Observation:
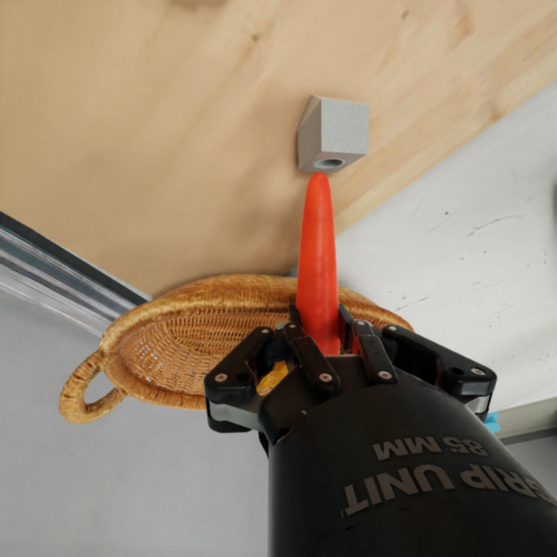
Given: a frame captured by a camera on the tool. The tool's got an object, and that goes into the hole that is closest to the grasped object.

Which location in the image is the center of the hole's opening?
(328, 163)

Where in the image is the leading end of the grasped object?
(318, 172)

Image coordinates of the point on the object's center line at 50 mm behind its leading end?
(319, 242)

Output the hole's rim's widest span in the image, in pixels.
27 px

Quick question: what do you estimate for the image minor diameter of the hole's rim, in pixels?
8 px

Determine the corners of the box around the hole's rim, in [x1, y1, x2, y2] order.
[315, 159, 342, 168]

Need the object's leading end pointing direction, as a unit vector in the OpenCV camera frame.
[-0.05, -0.96, -0.26]

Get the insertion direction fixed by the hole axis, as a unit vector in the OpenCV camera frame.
[-0.03, -0.99, -0.14]

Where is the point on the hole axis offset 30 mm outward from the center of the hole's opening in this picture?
(328, 207)

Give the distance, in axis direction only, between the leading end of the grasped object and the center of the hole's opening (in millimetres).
5.8 mm

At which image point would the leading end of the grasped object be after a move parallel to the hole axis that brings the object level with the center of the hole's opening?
(318, 163)

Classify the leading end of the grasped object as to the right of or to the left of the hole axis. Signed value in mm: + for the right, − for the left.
-7.2

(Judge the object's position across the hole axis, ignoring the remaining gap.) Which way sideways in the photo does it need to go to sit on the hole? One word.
right

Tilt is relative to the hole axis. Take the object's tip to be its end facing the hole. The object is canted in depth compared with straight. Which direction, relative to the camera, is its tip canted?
Toward the camera

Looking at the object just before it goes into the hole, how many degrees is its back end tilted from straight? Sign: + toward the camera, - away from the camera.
-7°

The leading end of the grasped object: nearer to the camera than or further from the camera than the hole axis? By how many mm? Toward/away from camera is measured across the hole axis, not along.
Unclear from this view: somewhere between 8.0 mm nearer and 2.0 mm further. I'd look again from closer, or from another side.
